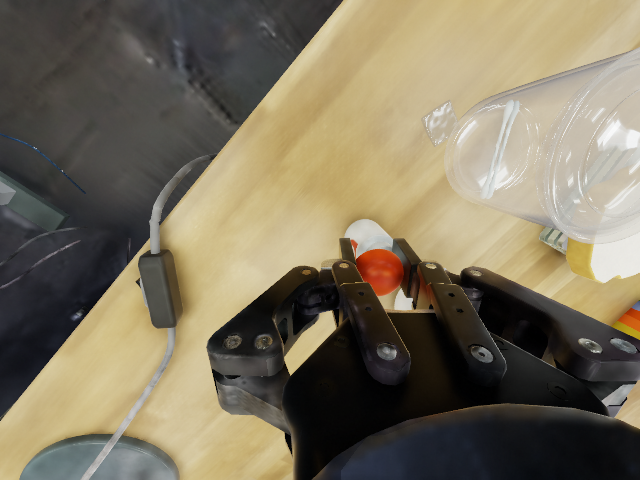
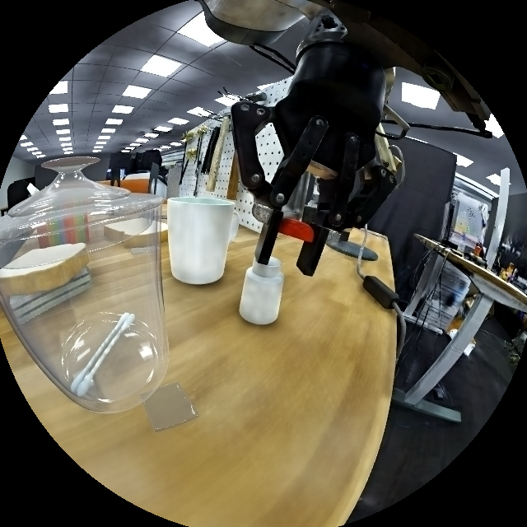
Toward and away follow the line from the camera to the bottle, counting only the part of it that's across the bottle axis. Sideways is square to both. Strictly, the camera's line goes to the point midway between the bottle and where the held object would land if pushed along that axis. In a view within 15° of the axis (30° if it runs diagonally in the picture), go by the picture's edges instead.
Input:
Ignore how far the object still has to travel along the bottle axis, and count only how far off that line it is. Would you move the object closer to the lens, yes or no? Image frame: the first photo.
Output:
No

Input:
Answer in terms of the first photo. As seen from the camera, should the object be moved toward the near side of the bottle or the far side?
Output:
far

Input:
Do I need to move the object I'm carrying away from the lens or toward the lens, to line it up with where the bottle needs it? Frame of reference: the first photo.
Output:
I need to move it away from the lens.

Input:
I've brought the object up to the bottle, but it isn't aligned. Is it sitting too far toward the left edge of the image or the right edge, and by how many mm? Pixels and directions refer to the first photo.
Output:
The left edge, 7.4 mm

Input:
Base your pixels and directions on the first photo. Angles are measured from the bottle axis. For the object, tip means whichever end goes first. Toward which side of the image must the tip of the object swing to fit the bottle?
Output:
Left

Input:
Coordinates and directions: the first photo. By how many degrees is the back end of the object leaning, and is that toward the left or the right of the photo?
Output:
12°, toward the left.

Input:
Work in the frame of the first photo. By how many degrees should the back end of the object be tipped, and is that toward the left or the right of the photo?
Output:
12°, toward the right.
